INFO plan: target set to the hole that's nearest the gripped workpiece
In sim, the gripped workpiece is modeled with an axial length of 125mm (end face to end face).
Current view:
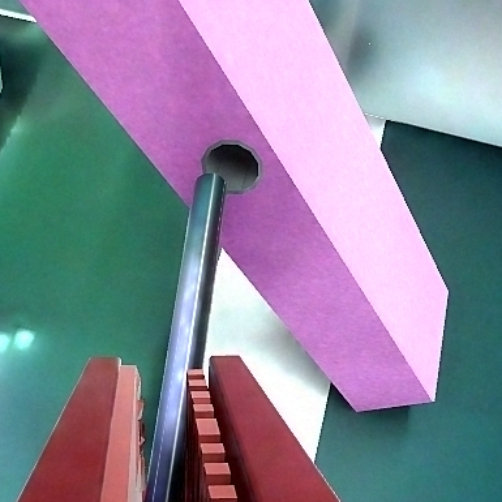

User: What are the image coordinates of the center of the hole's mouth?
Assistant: [231, 168]
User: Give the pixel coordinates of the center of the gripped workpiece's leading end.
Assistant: [211, 181]
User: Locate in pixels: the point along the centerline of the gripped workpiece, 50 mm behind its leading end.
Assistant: [172, 447]
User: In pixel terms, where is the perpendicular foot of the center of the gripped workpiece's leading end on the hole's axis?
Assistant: [229, 177]
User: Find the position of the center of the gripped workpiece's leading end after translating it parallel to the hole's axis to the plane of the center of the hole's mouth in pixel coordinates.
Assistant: [213, 172]
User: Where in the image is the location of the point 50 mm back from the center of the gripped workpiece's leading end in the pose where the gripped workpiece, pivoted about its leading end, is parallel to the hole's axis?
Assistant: [132, 441]
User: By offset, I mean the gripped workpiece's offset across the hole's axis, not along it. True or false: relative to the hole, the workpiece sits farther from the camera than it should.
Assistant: True
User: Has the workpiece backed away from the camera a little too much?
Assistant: Yes
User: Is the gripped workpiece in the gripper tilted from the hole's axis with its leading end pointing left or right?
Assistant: left
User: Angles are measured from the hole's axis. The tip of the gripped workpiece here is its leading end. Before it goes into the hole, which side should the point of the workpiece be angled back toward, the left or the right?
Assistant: It should be angled back toward the right.
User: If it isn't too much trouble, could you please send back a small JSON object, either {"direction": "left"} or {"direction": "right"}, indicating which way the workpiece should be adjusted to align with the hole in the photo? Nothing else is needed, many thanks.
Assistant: {"direction": "right"}
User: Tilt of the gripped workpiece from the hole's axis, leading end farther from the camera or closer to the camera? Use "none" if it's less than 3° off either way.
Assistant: none
